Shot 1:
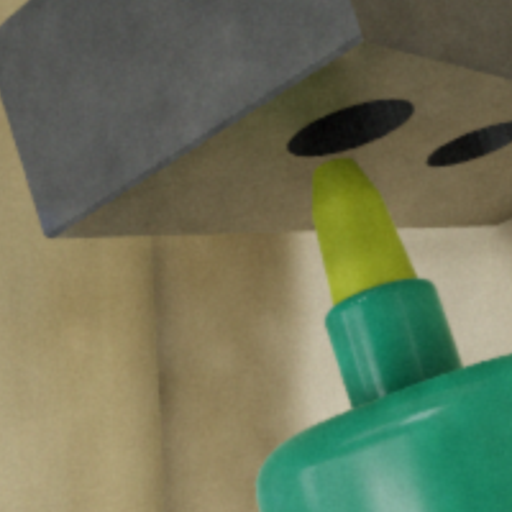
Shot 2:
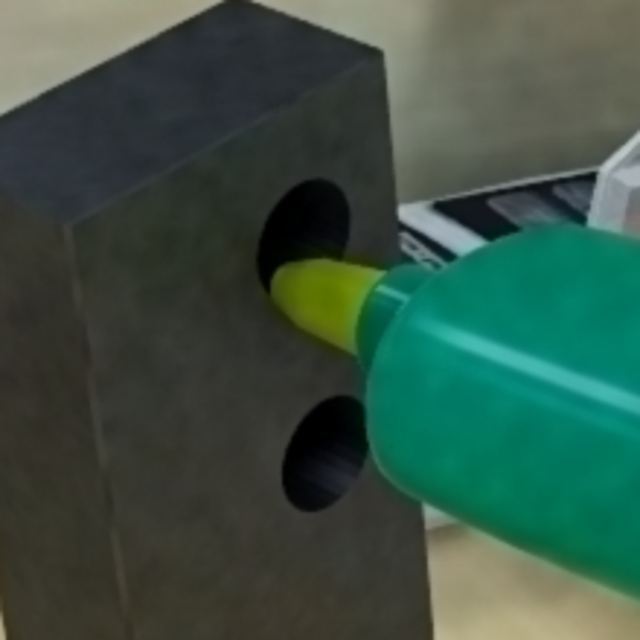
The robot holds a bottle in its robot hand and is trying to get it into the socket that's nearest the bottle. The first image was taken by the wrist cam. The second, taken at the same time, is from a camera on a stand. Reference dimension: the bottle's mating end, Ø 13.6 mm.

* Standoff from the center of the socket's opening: 2 mm
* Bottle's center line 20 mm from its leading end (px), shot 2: (414, 328)
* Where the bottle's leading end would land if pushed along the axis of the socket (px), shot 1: (328, 150)
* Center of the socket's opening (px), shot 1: (351, 129)

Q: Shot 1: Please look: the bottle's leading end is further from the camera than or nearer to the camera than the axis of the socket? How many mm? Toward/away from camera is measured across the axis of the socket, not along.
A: 5 mm further

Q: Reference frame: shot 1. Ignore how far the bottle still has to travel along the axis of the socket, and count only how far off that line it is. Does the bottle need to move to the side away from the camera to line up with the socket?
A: No
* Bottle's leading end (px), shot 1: (333, 166)

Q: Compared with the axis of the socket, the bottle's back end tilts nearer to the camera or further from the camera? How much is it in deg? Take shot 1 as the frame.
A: 4° nearer
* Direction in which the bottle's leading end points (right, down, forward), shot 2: [-0.73, -0.27, 0.63]
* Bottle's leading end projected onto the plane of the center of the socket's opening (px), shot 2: (272, 278)
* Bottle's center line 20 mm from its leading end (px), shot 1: (386, 324)
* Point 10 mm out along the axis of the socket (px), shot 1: (379, 212)
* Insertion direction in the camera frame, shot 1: [-0.32, -0.94, 0.07]
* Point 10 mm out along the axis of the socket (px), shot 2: (366, 268)

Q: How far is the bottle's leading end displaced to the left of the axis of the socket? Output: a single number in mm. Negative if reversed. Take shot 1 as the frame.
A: +3

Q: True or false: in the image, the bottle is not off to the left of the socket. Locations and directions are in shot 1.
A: False
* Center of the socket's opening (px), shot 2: (304, 241)
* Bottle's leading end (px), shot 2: (284, 283)
